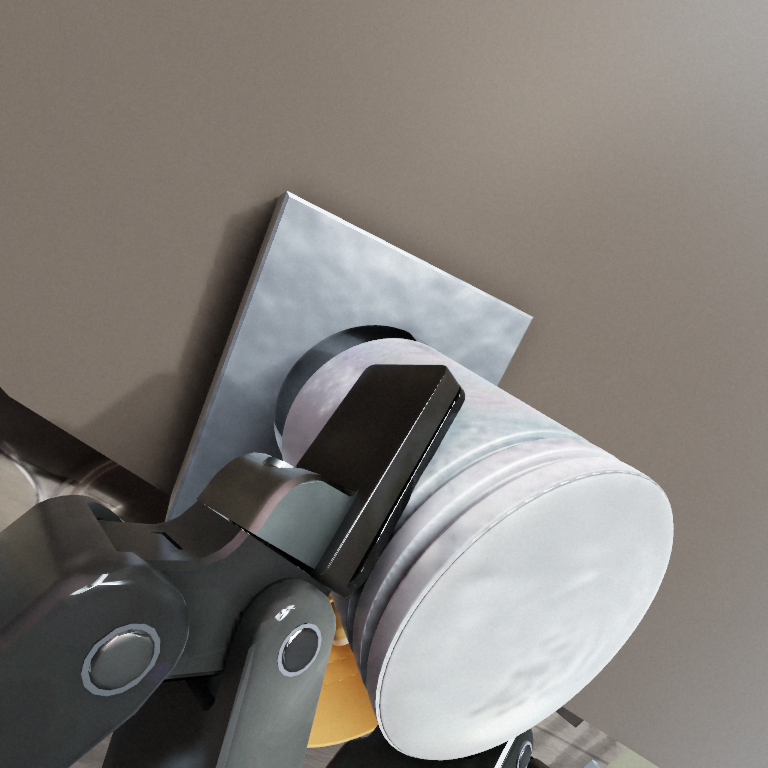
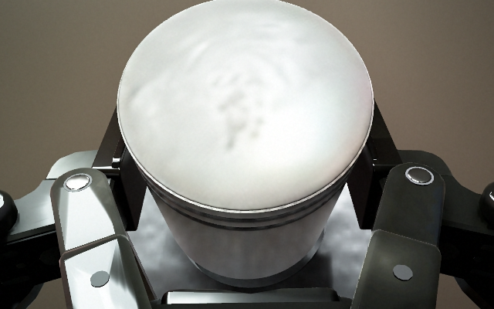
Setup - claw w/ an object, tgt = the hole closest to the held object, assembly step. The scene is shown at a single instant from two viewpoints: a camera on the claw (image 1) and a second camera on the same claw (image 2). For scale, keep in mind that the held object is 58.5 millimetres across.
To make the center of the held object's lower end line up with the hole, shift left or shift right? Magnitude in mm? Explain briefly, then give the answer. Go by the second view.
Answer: Leading end at (246, 197), hole at (250, 208)
Gap along the axis ≈ 13.4 mm
Pushed straight in, it lands at (249, 207)
Its miss has a component of 0.6 px left
Scale that way ≈ 2.57 px/mm
Offset = 0.6 / 2.57 = 0.2 mm
=> 0.2 mm right
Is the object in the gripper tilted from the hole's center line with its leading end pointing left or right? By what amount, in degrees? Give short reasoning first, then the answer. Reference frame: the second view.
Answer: Leading end at (246, 197)
50 mm back along its center line: (245, 128)
If it were straight, that would be at (230, 138)
The difference has a component of 17.4 px right
At about 3.81 px/mm, that's 17.4 / 3.81 = 4.6 mm
Its tail end leans asin(4.6 / 50) = 5° that way, so its leading end points left
=> 5° left
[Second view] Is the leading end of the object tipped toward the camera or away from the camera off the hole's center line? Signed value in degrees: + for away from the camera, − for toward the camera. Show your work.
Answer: Leading end at (246, 197)
50 mm back along its center line: (245, 128)
If it were straight, that would be at (230, 138)
The difference has a component of 5.6 px away from the camera
At about 3.42 px/mm, that's 5.6 / 3.42 = 1.6 mm
Its tail end leans asin(1.6 / 50) = 2° that way, so its leading end points toward the camera
=> -2
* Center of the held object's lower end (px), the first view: (381, 433)
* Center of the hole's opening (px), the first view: (368, 415)
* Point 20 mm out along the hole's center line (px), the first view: (388, 444)
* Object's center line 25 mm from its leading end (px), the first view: (420, 480)
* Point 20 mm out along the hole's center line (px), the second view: (245, 191)
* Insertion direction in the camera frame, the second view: [0.08, 0.39, 0.92]
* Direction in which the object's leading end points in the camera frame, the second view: [0.00, 0.44, 0.90]
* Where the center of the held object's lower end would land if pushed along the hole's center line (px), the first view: (368, 414)
